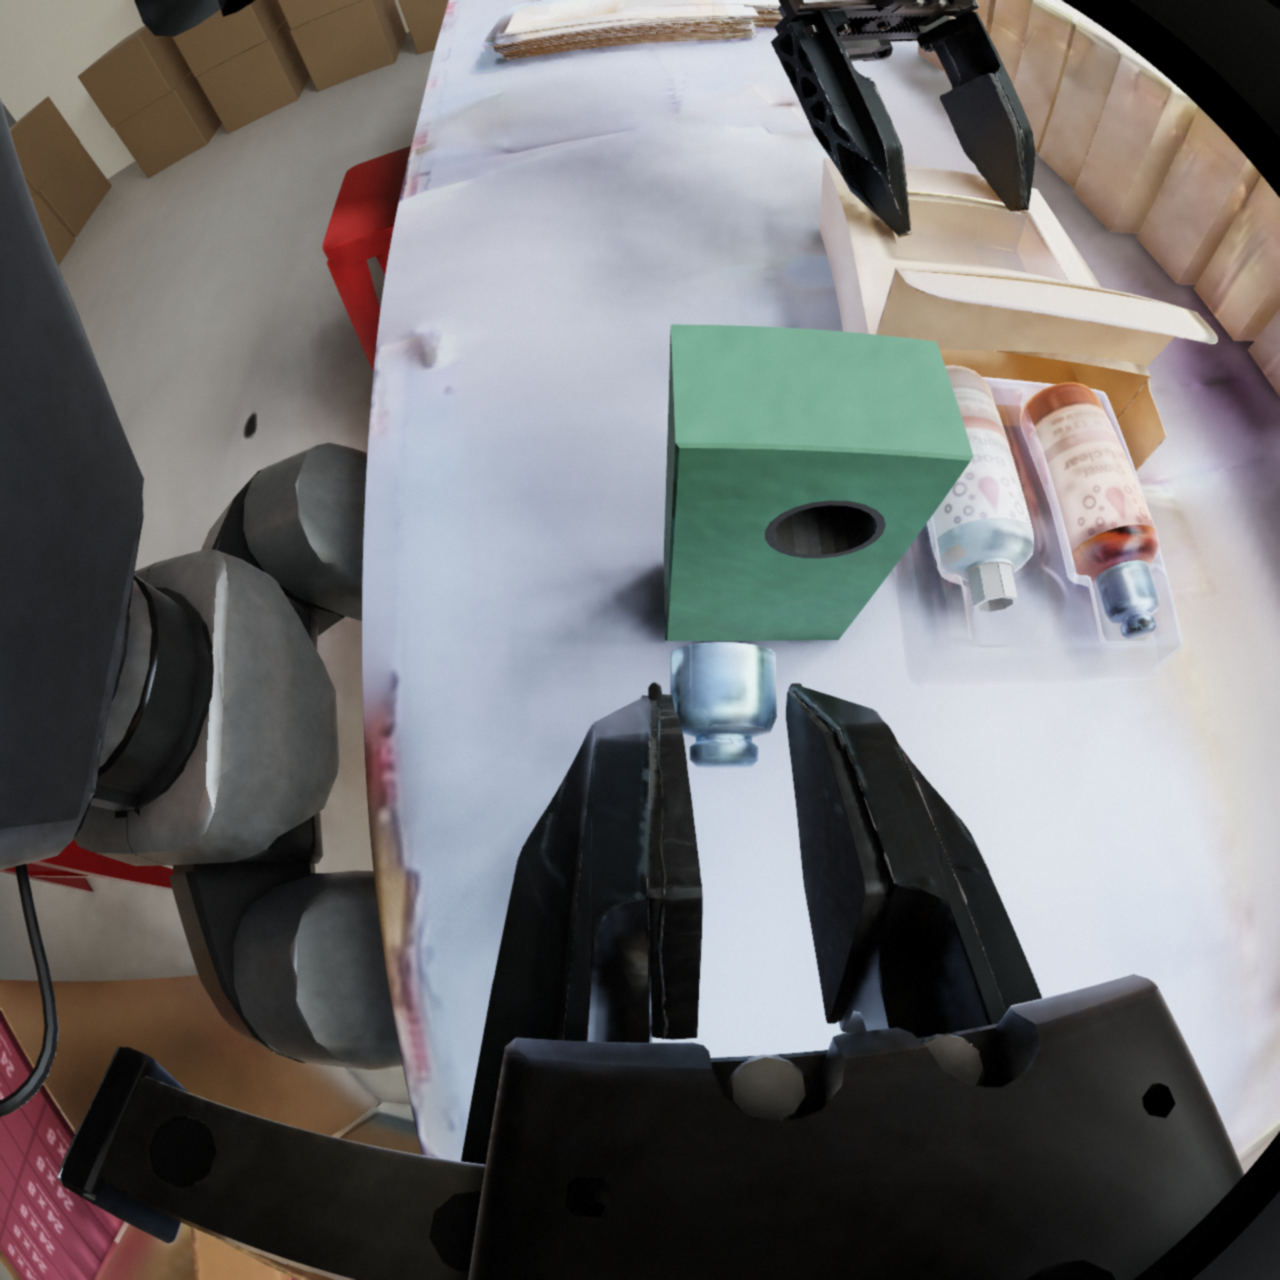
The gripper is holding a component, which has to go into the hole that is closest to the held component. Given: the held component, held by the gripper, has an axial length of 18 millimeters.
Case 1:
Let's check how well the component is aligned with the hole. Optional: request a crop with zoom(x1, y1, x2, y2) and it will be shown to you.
zoom(400, 420, 940, 960)
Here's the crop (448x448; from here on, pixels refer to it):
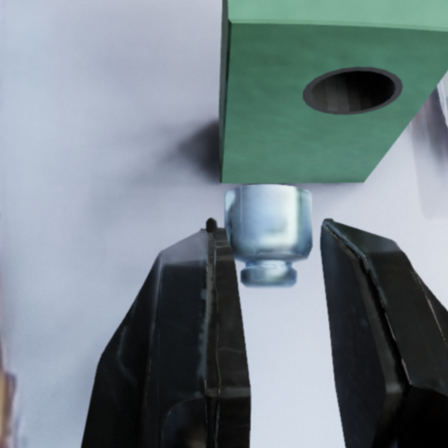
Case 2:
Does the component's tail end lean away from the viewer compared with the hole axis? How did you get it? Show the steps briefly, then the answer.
Leading end at x=267, y=194
10 mm back along its center line: x=268, y=244
If it were straight, that would be at x=269, y=243
The difference has a component of 0.8 px away from the viewer
At about 1.24 px/mm, that's 0.8 / 1.24 = 0.6 mm
Its tail end leans asin(0.6 / 10) = 3° that way, so its leading end points toward the viewer
=> yes
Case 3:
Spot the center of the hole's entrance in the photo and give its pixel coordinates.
x=353, y=92
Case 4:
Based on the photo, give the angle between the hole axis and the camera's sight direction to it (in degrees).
62°
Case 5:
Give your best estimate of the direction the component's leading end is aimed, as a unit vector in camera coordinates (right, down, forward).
[0.01, -0.96, 0.27]
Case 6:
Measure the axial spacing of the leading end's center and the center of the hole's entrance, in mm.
22.8 mm
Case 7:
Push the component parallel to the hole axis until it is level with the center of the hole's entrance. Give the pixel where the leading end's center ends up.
x=262, y=92
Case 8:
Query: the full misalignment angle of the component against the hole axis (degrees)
4°
